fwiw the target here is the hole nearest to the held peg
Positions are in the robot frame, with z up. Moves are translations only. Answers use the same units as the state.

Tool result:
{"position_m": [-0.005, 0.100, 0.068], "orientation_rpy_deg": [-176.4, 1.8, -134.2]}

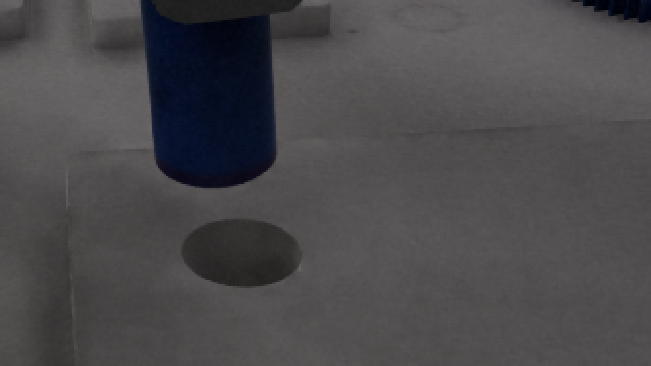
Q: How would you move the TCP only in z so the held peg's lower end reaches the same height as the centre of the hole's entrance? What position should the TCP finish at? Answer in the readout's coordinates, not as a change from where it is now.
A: [-0.005, 0.100, 0.049]
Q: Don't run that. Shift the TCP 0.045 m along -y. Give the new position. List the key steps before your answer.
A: Now at [-0.005, 0.100, 0.068]
Move by [0.000, -0.045, 0.000]
x: -0.005 + 0.000 = -0.005
y: 0.100 - 0.045 = 0.055
z: 0.068 + 0.000 = 0.068
Final answer: [-0.005, 0.055, 0.068]
